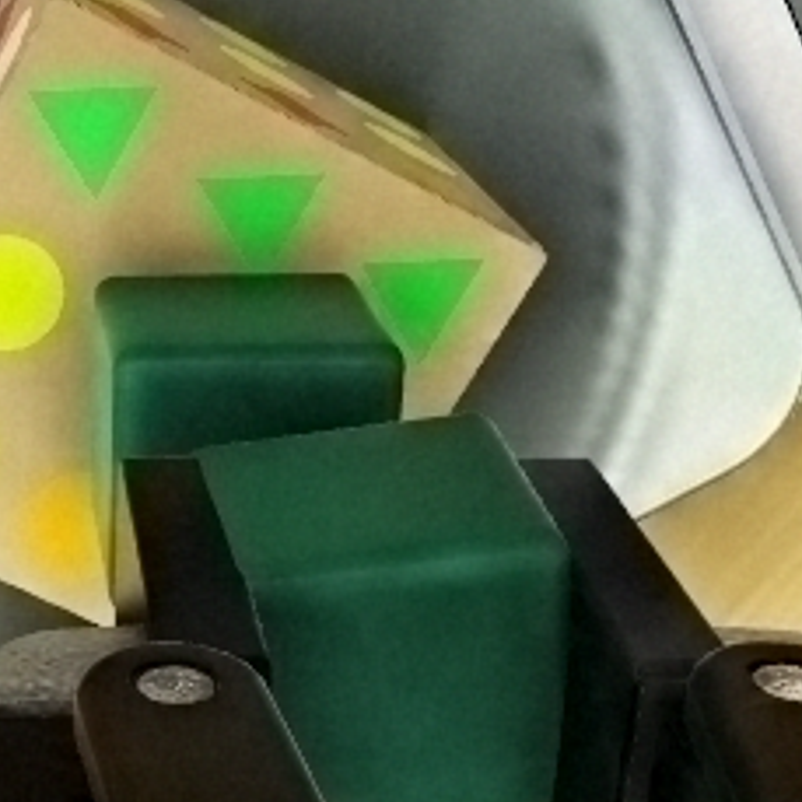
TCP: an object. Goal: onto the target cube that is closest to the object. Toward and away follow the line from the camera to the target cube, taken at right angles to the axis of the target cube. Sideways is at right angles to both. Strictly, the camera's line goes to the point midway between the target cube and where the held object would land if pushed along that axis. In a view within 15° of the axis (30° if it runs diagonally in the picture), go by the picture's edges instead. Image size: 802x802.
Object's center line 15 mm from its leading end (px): (375, 646)
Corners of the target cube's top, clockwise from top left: (116, 355), (408, 351), (388, 615), (111, 620)
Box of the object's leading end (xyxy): [178, 402, 499, 709]
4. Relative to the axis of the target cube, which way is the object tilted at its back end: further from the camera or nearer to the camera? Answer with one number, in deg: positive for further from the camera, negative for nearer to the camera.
2
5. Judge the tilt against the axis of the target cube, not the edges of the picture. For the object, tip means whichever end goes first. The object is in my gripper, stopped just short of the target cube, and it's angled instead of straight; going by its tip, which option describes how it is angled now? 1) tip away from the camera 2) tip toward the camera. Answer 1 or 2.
2
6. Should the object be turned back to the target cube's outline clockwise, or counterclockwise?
clockwise
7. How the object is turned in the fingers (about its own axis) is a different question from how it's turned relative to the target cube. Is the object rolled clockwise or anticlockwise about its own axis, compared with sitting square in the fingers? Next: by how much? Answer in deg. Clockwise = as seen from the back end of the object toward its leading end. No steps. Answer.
8 degrees anticlockwise
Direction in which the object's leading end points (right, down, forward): [-0.02, -0.43, 0.90]
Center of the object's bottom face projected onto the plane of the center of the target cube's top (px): (321, 513)
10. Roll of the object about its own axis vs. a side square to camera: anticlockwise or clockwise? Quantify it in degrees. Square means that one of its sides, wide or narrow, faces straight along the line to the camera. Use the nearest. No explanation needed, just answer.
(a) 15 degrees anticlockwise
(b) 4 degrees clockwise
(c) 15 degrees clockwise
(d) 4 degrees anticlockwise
c
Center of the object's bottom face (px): (343, 561)
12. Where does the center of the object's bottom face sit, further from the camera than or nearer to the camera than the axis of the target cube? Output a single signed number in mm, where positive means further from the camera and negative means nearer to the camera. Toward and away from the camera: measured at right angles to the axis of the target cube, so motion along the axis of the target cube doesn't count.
5
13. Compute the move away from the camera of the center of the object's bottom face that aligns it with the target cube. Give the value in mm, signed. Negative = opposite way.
-5
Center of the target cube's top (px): (256, 489)
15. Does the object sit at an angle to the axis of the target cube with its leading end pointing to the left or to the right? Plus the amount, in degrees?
1 degree right
